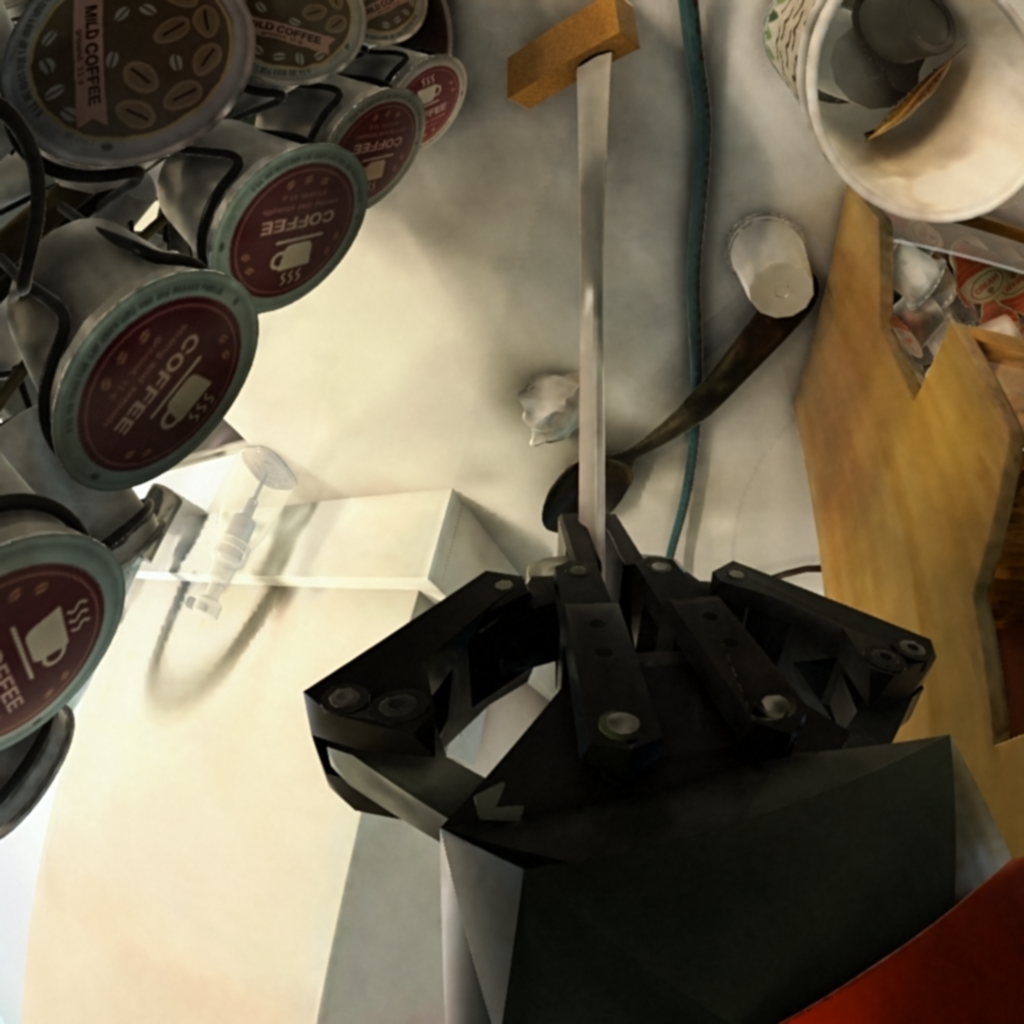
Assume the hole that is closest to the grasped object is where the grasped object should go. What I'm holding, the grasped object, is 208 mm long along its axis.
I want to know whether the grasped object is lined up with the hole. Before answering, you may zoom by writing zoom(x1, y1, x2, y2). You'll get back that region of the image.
zoom(520, 10, 700, 190)
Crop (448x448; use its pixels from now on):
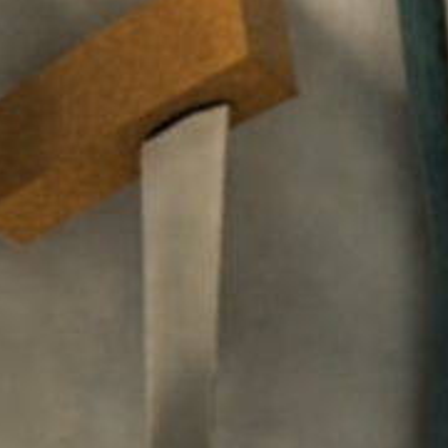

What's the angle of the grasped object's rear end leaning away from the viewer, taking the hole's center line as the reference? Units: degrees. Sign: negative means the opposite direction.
0.1

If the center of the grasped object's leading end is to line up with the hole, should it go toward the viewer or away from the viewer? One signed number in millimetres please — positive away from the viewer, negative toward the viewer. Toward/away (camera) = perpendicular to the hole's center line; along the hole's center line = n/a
1.6

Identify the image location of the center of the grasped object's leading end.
(182, 122)

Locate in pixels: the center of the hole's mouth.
(182, 123)

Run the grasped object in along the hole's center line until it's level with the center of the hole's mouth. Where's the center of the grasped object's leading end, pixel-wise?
(181, 116)
